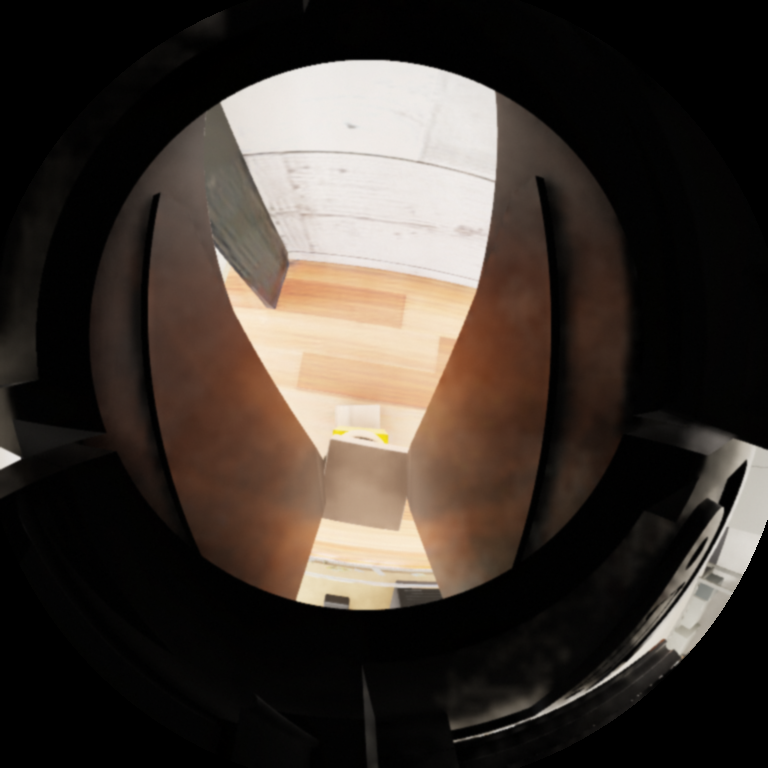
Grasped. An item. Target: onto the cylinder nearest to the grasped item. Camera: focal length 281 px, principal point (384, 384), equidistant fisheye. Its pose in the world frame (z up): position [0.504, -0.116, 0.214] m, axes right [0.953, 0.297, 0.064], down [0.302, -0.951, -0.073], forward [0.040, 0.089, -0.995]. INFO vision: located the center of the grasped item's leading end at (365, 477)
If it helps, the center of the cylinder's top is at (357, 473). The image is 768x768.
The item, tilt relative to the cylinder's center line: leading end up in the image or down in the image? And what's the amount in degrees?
0°
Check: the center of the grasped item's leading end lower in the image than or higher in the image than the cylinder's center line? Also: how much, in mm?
Lower, 0.4 mm
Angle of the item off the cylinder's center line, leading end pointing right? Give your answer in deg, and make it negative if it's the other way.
0
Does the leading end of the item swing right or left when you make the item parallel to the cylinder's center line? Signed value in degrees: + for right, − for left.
0
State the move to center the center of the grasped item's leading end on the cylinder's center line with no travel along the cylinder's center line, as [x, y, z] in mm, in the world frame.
[-3.2, -0.6, 0.0]
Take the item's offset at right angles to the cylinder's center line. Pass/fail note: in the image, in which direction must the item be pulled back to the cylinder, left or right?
Left
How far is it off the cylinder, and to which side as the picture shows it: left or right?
3.2 mm to the right
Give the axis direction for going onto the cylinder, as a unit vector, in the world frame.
[0.00, 0.00, -1.00]
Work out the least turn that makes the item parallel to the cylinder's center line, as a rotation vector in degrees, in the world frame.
[0, 0, 0]
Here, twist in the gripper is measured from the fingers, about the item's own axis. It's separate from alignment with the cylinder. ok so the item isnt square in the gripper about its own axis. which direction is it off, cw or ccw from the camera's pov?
cw
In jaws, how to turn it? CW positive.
-13°
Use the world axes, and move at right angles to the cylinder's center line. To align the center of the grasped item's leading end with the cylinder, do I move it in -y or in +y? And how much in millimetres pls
-y, 0.6 mm
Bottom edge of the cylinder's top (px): (358, 508)
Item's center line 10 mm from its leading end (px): (365, 484)
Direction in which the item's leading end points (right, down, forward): [-0.06, 0.07, 1.00]
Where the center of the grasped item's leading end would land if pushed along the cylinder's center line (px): (365, 473)
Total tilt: 0°
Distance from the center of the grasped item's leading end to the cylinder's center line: 3.2 mm
